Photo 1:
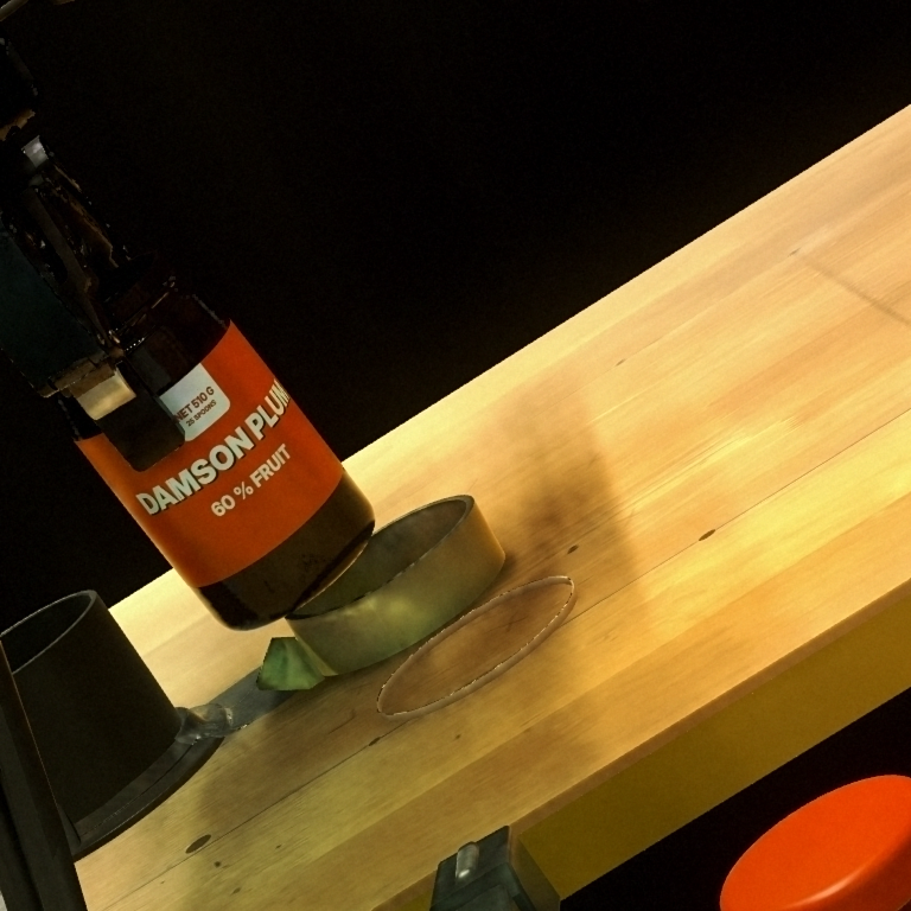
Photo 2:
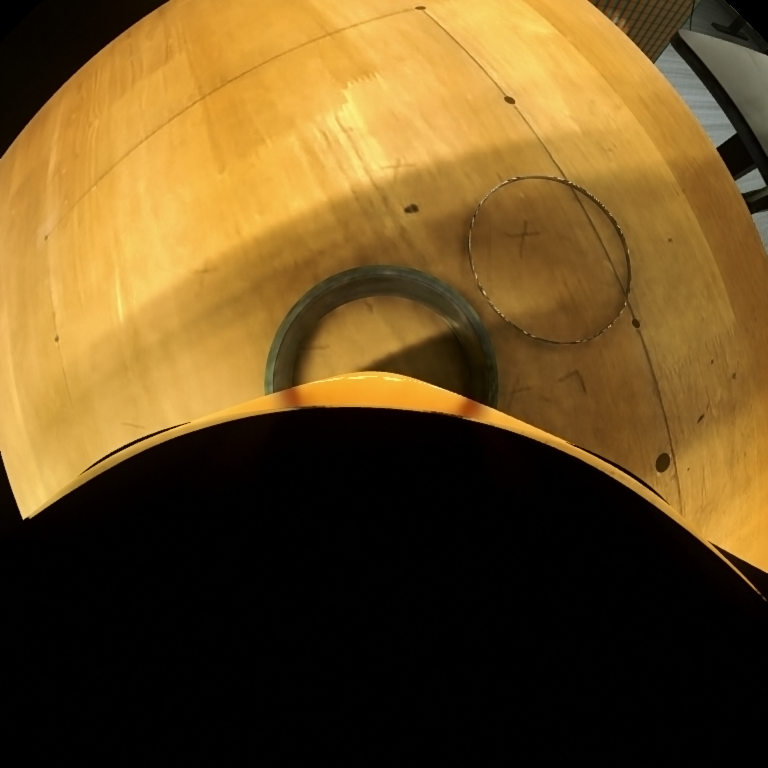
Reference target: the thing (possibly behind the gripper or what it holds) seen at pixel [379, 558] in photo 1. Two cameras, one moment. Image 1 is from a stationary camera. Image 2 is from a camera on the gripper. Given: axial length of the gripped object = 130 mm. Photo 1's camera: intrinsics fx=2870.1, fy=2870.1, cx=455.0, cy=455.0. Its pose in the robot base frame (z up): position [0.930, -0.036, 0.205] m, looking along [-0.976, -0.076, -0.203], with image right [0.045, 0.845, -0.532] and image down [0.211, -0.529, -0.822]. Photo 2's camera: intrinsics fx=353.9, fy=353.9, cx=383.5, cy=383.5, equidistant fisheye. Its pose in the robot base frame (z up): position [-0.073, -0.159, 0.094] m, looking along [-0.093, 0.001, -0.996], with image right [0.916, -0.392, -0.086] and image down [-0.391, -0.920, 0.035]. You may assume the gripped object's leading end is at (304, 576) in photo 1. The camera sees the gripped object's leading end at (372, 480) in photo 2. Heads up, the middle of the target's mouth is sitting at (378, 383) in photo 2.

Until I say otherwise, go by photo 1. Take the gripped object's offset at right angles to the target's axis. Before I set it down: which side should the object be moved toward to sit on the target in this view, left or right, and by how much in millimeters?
Right, 26 millimeters
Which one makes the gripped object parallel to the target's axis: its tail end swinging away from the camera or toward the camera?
away
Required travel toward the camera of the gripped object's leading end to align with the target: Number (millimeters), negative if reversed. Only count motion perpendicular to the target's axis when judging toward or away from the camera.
17
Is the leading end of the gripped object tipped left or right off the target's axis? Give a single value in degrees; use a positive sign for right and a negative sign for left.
4
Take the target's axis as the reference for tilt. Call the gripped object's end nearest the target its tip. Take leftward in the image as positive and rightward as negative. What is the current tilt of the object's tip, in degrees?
-4°
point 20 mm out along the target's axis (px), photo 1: (350, 513)
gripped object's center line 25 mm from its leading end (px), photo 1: (264, 524)
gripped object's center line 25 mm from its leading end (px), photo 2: (371, 510)
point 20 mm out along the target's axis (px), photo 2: (370, 386)
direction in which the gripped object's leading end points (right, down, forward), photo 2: [-0.02, -0.05, 1.00]
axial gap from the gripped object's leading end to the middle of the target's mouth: 6 mm
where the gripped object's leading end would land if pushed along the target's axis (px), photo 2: (374, 475)
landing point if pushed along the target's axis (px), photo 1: (314, 590)
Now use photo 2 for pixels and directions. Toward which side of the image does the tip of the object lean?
Left
